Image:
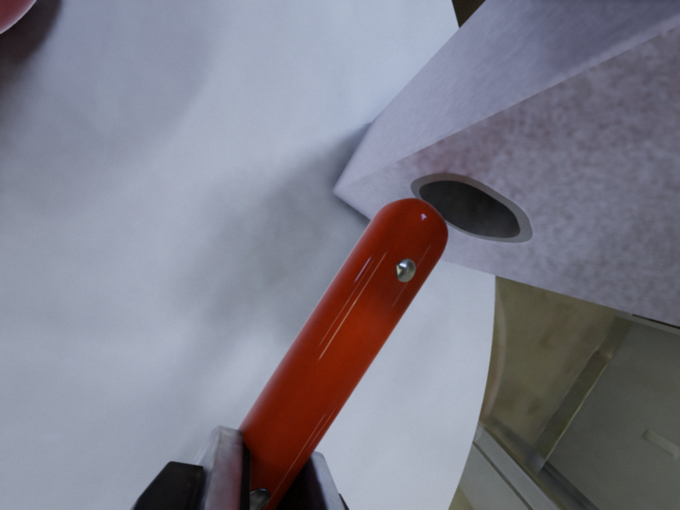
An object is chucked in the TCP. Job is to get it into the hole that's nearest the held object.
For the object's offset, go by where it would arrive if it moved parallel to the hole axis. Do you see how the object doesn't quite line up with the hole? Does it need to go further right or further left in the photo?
It needs to go further right.
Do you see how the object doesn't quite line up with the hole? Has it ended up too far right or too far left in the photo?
It's ended up too far left.
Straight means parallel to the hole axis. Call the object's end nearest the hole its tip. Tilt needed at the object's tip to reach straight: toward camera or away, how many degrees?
Toward, 7°
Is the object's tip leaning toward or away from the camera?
It's leaning away from the camera.
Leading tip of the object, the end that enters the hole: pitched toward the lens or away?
Away
